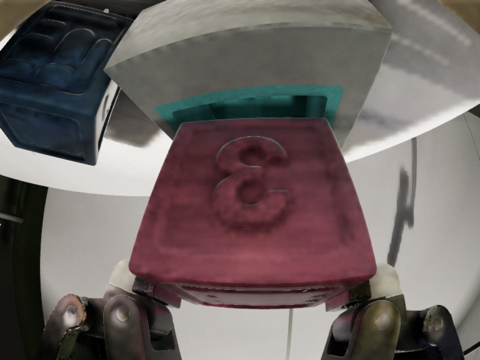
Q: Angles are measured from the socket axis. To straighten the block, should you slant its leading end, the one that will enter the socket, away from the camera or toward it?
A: toward

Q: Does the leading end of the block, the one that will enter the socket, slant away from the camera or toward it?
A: away

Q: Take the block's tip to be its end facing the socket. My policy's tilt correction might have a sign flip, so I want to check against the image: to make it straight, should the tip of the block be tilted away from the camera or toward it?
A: The tip should be tilted toward the camera.

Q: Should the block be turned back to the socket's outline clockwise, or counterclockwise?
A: counterclockwise

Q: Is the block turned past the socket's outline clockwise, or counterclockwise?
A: clockwise
